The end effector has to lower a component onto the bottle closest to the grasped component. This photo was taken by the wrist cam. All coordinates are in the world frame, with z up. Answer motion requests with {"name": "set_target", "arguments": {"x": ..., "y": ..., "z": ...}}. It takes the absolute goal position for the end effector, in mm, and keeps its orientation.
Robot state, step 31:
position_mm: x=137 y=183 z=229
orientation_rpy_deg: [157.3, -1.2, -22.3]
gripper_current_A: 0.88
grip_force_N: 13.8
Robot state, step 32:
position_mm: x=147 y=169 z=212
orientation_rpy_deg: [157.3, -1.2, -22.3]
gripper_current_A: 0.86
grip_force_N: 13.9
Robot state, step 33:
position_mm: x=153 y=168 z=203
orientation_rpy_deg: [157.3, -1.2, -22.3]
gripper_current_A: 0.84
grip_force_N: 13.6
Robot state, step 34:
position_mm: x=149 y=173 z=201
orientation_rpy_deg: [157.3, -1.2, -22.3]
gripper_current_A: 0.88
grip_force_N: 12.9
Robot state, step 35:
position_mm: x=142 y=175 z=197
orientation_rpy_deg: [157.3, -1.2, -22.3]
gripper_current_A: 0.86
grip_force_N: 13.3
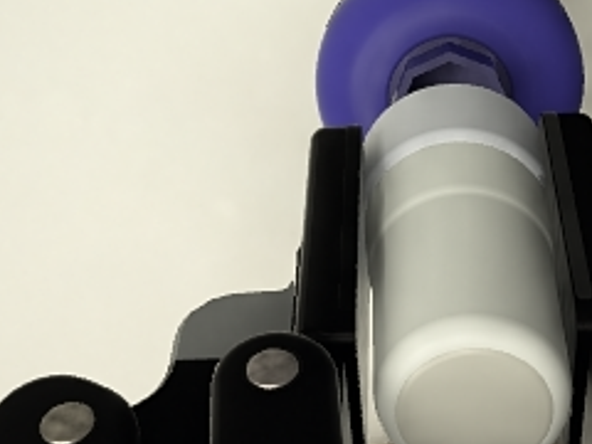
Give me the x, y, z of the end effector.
x=142 y=175 z=197
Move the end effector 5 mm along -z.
{"name": "set_target", "arguments": {"x": 142, "y": 175, "z": 192}}
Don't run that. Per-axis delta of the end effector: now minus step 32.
x=-5 y=6 z=-15
